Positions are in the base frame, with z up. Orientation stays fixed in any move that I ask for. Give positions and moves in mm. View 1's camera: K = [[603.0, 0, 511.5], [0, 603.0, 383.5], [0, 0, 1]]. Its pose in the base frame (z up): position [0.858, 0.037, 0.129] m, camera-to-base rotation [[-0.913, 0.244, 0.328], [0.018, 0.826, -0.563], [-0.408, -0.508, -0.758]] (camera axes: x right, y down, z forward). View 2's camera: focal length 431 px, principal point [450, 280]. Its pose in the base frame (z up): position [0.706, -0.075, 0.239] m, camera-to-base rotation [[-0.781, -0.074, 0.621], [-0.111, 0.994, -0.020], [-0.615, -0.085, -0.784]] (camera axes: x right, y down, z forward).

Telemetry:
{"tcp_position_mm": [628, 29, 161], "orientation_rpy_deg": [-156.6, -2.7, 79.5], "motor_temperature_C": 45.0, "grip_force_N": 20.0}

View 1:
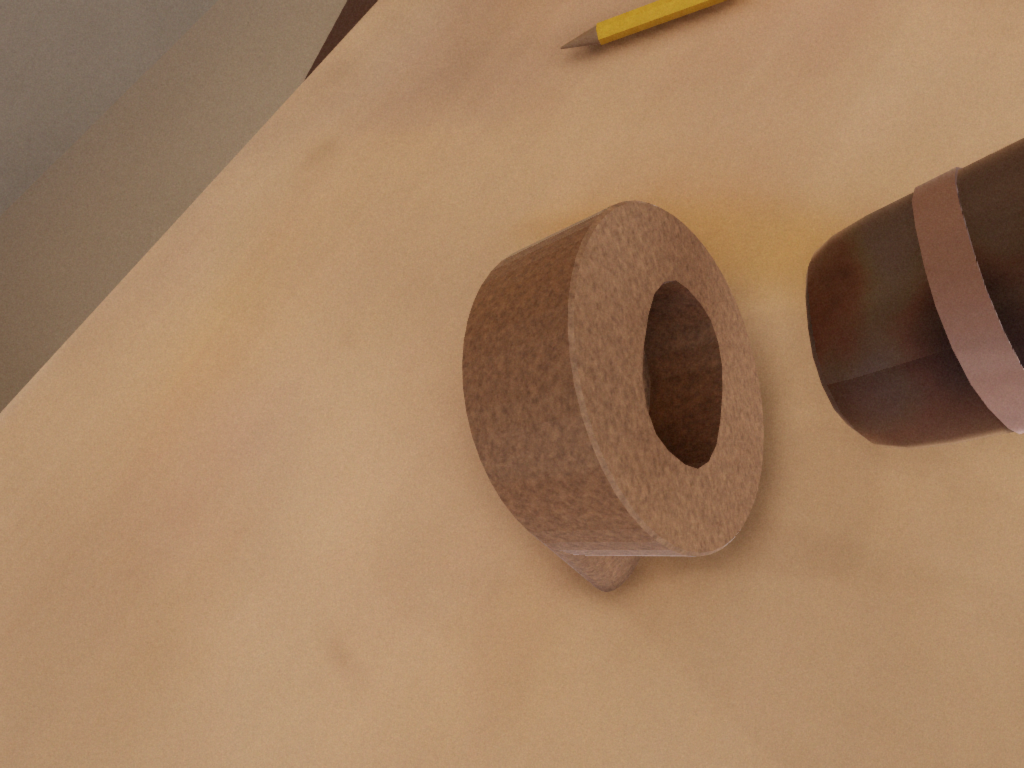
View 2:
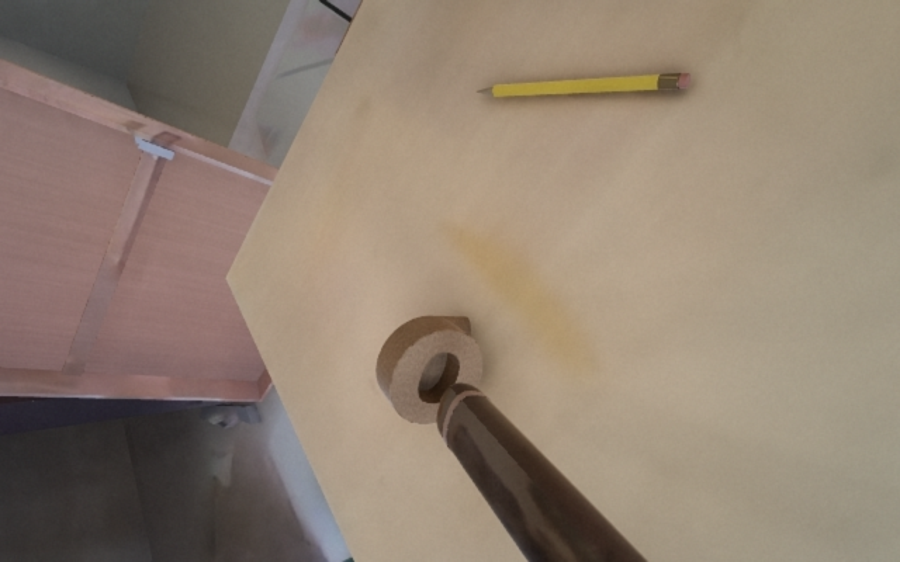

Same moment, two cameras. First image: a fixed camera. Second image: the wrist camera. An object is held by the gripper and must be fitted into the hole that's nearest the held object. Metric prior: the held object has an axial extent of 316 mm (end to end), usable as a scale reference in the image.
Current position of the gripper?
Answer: [628, 29, 161]
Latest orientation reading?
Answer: [-156.6, -2.7, 79.5]
